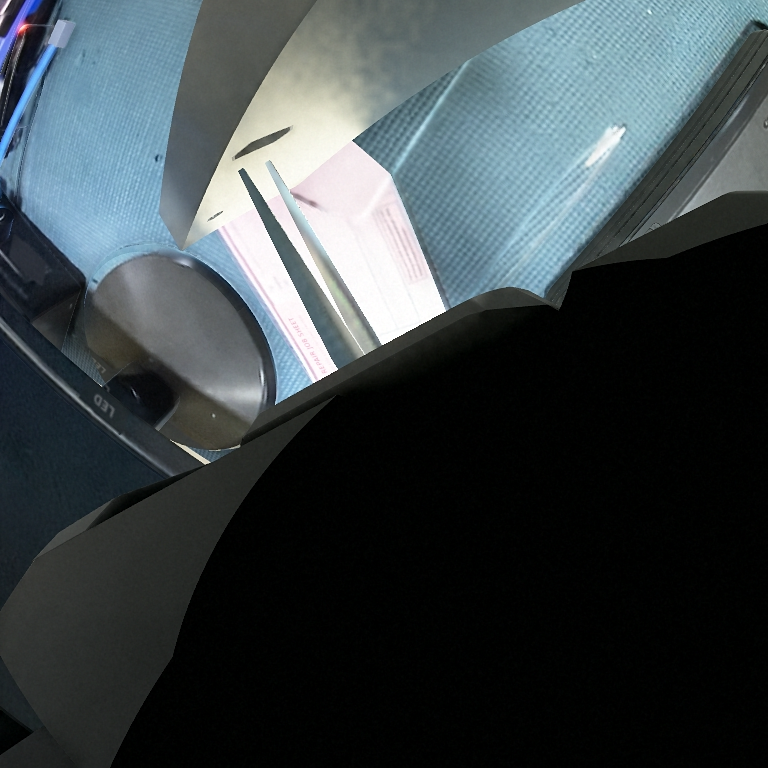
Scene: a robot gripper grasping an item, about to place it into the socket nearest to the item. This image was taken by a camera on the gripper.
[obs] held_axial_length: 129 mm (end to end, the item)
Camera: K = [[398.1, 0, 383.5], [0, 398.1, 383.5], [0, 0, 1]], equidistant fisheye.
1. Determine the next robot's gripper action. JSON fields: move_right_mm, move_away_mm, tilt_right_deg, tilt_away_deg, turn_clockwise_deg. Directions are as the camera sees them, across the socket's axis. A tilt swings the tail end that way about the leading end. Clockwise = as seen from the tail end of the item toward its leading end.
{"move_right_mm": 4.6, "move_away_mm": 0.0, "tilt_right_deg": 0, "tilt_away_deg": 14, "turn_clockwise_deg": 0}
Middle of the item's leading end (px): [254, 165]
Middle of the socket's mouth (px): [262, 142]
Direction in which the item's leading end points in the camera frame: [-0.49, -0.85, -0.17]
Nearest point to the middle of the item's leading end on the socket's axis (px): [270, 155]
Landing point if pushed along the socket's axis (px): [246, 151]
